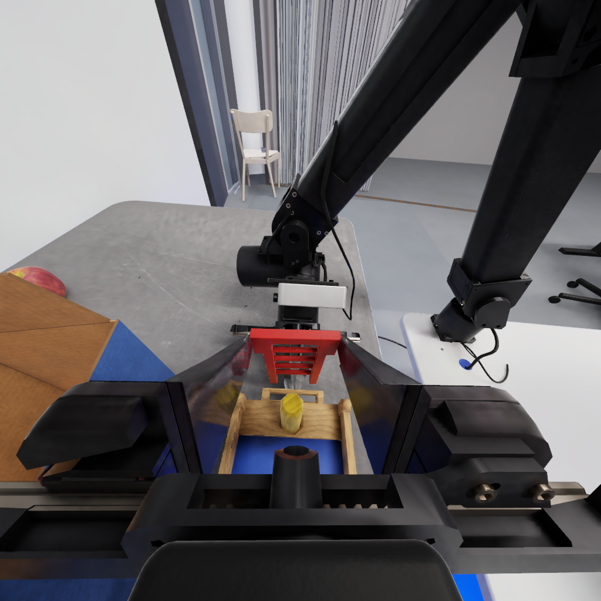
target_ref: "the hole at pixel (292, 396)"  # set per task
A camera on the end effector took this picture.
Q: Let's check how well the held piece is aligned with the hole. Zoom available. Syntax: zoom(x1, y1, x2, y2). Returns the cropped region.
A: zoom(230, 310, 350, 430)
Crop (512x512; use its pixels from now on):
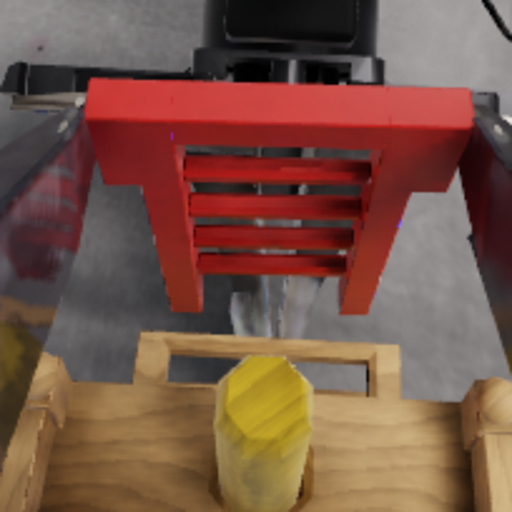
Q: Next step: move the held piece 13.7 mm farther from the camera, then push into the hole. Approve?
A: Not yet. That move goes the wrong way. Swing the held piece's tail end 4° farther from the camera, pivoting on its bottom. Shift the held piece 13.7 mm closer to the camera. Then slide it straight in.
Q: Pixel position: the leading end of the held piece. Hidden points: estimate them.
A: [270, 304]
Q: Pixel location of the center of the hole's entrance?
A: [268, 368]
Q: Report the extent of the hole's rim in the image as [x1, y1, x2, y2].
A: [159, 341, 374, 396]
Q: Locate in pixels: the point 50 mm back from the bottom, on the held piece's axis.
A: [274, 228]
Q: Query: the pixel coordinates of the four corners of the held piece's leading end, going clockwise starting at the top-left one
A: [179, 293], [360, 296], [360, 316], [178, 313]
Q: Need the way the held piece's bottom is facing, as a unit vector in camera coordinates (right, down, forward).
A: [-0.04, 0.61, 0.79]
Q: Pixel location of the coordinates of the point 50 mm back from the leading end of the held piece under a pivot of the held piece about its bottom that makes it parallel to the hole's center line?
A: [275, 211]
